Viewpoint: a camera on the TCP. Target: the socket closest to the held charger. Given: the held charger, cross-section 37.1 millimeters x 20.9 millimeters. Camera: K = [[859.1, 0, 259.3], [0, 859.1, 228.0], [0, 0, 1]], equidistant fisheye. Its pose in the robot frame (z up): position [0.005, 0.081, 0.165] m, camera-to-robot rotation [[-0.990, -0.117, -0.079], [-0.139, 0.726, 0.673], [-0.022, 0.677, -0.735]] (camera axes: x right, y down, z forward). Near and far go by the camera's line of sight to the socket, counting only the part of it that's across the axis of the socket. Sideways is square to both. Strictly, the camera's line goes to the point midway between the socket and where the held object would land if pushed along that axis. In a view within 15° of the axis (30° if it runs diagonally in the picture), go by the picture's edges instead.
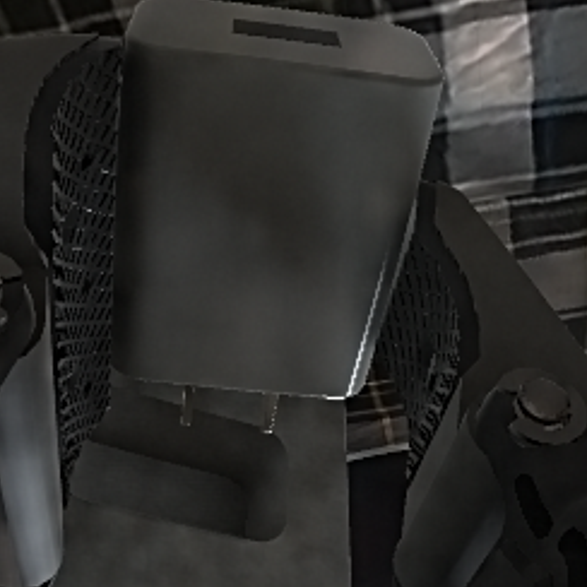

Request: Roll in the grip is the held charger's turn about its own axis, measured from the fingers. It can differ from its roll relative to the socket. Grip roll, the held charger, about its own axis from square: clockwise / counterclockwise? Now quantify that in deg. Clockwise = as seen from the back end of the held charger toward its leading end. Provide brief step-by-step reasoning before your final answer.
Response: Across its leading end, its midline runs from (181, 416) to (269, 424)
Square in the fingers, that would run from (181, 415) to (269, 425)
So it's rolled about 1° counterclockwise
Answer: Counterclockwise, 1°
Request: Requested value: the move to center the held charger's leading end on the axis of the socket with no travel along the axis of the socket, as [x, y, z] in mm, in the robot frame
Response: [4.5, -1.2, 4.1]
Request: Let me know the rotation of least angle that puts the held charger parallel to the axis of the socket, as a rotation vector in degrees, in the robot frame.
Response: [-11, 3, -15]
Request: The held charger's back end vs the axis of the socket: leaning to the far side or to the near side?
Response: Far side
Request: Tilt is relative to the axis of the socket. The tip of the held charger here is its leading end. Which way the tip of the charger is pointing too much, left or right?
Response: It points too much to the right.
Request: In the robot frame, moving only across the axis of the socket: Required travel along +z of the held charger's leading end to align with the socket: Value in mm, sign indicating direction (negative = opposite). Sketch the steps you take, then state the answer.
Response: Move right ≈ -2.5 mm, along [-0.88, 0.23, 0.42]
Move to the far side ≈ -5.6 mm, along [-0.41, 0.11, -0.91]
z: -2.5 × 0.42 + -5.6 × -0.91 = 4.0 mm
Answer: 4.0
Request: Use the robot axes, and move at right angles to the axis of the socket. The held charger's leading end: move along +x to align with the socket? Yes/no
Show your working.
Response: Move right ≈ -2.5 mm, along [-0.88, 0.23, 0.42]
Move to the far side ≈ -5.6 mm, along [-0.41, 0.11, -0.91]
x: -2.5 × -0.88 + -5.6 × -0.41 = 4.5 mm
Answer: Yes
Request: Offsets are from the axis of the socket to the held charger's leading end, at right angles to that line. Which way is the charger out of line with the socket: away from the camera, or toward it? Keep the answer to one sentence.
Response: It is out of line away from the camera.
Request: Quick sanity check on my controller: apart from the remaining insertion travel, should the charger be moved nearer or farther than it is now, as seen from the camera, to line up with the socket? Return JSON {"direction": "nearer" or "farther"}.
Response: {"direction": "nearer"}
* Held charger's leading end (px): (225, 420)
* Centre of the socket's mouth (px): (178, 461)
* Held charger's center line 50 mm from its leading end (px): (270, 135)
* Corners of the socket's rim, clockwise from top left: (75, 374), (288, 433), (286, 547), (50, 491)
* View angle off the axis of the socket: 35°
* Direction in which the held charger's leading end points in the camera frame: [-0.13, 0.84, 0.52]
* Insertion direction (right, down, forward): [-0.39, 0.67, 0.63]
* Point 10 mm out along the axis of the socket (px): (199, 431)
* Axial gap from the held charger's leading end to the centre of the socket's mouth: 8.8 mm
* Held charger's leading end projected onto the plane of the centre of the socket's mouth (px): (206, 447)
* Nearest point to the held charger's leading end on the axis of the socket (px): (196, 435)
